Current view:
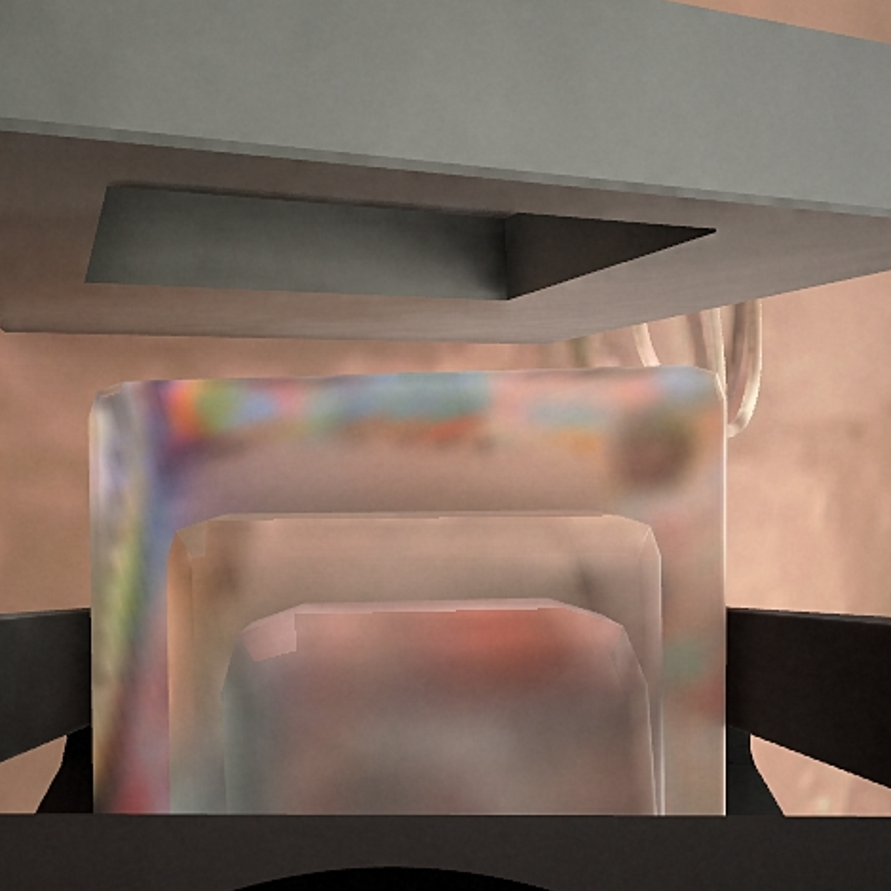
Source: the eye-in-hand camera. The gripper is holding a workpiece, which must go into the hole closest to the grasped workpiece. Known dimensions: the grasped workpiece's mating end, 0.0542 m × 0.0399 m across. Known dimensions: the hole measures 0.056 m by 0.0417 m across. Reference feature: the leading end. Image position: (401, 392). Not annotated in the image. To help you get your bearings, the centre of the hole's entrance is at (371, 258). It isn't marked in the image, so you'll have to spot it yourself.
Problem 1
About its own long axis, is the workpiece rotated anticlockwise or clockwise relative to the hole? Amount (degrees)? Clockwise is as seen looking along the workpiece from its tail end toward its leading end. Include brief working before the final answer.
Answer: Across its leading end, its midline runs from (154, 401) to (652, 383)
Matched to the hole, that would run from (145, 391) to (610, 392)
So it's rolled about 22° anticlockwise
=> 22° anticlockwise
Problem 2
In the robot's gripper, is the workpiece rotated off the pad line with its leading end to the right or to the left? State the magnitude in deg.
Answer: 2° left
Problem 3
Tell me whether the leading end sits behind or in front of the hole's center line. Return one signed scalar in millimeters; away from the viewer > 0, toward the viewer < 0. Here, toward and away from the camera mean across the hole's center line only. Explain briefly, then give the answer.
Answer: Leading end at (401, 392), hole at (371, 258)
Gap along the axis ≈ 14.1 mm
Pushed straight in, it lands at (398, 258)
Its miss has a component of 0.2 px toward the viewer
Scale that way ≈ 2.02 px/mm
Offset = 0.2 / 2.02 = 0.1 mm
=> -0.1
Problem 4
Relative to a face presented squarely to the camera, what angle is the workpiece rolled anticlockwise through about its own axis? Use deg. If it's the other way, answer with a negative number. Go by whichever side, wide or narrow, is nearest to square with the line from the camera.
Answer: -1
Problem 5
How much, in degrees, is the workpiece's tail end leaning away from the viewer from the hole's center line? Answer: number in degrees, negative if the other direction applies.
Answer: -2
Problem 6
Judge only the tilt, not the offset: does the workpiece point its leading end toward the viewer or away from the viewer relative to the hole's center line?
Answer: away
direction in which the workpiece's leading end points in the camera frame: [-0.03, -1.00, -0.01]
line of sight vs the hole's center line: 78°
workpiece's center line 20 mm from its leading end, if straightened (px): (405, 579)
